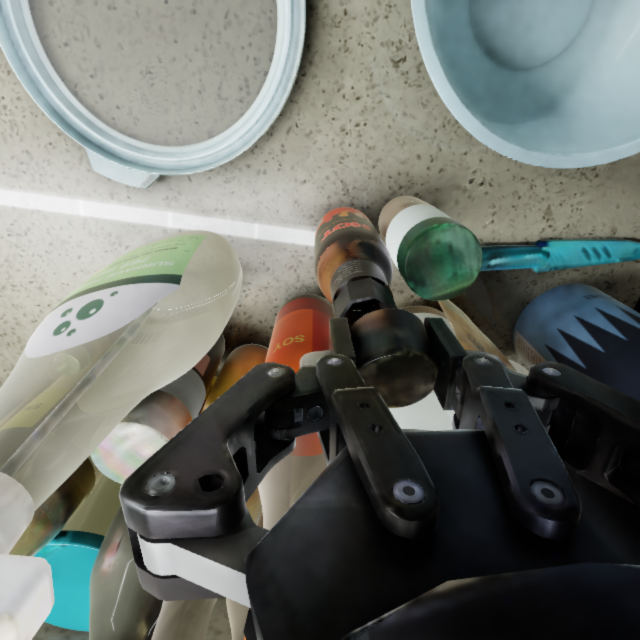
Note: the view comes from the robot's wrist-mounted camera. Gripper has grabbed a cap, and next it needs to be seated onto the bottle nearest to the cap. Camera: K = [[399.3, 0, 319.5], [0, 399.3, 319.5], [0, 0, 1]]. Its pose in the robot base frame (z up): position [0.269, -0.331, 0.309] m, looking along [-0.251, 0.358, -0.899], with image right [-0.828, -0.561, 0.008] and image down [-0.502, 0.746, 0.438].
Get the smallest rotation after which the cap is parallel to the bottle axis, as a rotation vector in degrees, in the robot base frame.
[13, 9, 0]
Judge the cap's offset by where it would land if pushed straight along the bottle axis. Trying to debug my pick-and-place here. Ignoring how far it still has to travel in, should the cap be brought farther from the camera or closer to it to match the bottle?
Closer
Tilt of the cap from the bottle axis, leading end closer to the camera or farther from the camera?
closer
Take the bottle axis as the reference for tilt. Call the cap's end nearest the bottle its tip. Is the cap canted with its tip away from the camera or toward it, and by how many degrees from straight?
Tip toward the camera, 15°
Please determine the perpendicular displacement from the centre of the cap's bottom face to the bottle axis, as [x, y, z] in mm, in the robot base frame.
[7.8, 0.7, 0.0]
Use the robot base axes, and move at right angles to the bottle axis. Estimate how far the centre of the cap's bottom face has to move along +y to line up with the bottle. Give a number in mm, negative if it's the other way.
1
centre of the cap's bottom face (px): (385, 338)
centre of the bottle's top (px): (368, 324)
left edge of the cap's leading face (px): (347, 346)
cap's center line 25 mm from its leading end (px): (394, 383)
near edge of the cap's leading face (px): (376, 309)
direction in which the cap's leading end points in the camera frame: [-0.01, -0.66, 0.75]
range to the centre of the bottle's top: 17.5 cm
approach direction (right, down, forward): [-0.01, -0.44, 0.90]
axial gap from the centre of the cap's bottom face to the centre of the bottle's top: 5 mm
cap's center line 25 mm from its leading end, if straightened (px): (396, 370)
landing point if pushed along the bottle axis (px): (383, 332)
